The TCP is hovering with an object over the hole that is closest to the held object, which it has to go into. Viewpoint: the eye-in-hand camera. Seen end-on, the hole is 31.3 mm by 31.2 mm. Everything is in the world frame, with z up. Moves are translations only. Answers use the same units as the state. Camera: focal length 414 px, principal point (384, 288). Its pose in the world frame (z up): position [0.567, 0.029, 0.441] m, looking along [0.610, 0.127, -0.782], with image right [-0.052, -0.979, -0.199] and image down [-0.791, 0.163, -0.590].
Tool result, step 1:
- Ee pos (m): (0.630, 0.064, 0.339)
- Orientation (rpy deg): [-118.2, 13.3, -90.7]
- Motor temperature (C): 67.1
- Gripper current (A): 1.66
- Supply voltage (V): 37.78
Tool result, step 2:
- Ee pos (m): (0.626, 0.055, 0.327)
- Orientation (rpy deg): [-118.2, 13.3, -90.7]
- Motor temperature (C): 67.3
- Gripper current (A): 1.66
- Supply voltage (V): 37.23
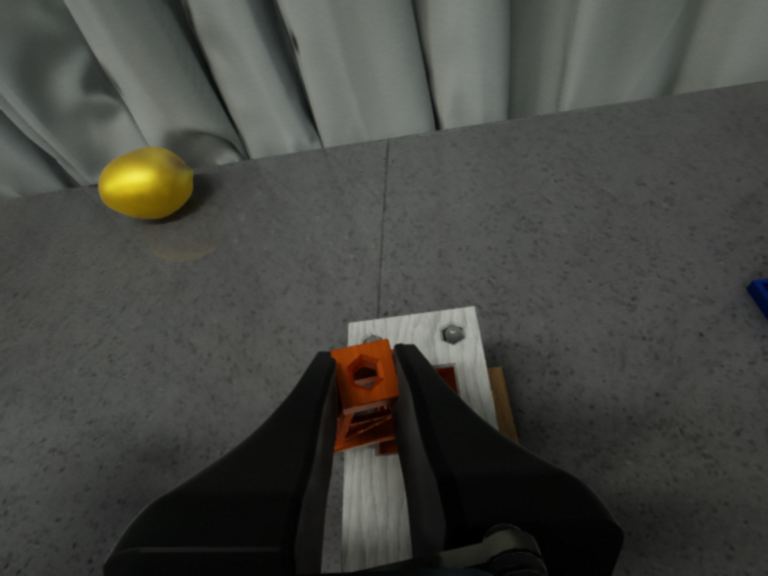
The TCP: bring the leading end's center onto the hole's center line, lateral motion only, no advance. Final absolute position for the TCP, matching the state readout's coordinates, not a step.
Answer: (0.625, 0.037, 0.327)
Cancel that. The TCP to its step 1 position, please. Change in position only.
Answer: (0.004, 0.009, 0.012)
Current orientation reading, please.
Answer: [-118.2, 13.3, -90.7]
